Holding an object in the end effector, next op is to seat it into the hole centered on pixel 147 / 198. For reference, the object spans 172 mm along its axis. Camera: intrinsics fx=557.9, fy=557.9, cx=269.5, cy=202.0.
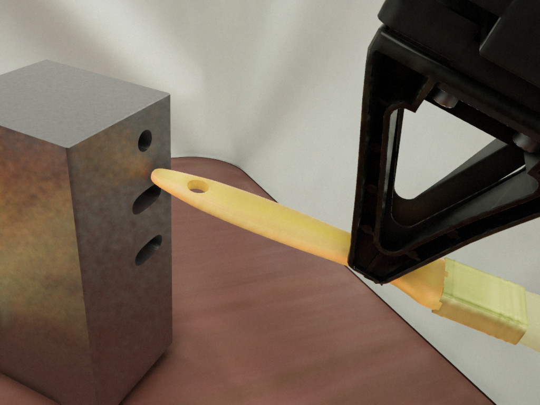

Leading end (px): (152, 173)
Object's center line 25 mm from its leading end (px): (217, 198)
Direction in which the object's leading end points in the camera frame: [-0.93, -0.35, 0.13]
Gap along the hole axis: 1.8 mm
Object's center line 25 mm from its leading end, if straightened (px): (214, 194)
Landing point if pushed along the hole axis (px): (147, 172)

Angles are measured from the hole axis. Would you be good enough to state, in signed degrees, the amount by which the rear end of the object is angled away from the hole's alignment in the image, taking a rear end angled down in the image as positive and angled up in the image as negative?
+2.1°

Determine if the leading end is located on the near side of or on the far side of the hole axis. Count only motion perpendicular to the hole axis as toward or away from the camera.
Near side

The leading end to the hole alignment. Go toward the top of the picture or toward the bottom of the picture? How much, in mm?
8.9 mm down

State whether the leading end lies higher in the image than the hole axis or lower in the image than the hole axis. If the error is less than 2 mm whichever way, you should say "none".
Higher

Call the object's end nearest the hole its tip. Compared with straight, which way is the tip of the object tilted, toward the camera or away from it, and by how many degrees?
Toward the camera, 11.5°

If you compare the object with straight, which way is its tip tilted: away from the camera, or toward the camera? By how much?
Toward the camera, 11.5 degrees
